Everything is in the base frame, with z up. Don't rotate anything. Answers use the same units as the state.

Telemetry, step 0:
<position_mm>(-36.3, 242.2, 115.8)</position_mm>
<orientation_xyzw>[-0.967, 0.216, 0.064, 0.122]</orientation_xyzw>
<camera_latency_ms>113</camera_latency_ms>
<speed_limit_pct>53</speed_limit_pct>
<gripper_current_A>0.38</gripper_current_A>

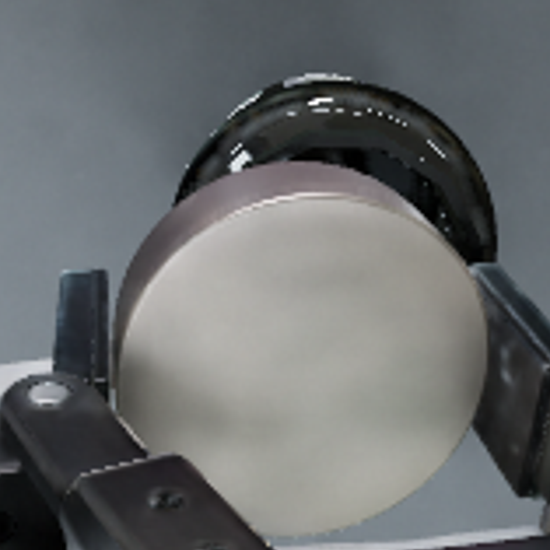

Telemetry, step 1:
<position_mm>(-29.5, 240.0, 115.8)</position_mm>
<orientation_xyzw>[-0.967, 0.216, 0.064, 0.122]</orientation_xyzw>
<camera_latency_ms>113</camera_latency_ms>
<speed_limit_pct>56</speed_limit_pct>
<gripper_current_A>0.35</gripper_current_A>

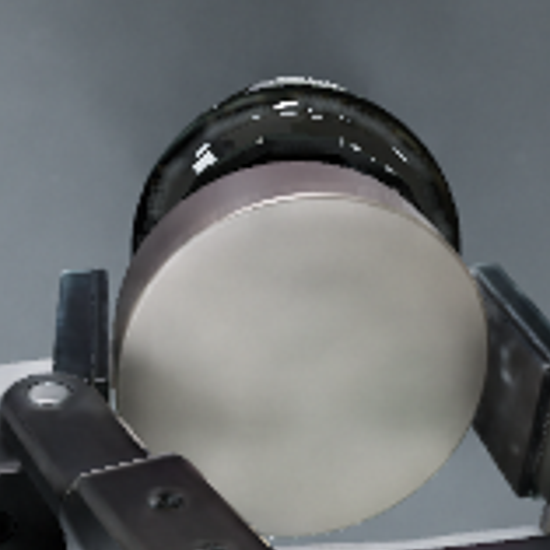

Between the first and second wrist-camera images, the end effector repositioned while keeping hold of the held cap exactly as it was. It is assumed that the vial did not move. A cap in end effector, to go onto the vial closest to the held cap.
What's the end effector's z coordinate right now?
115.8 mm
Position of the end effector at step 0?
(-36.3, 242.2, 115.8)
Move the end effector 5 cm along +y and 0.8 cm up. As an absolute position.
(-29.5, 290.0, 123.8)
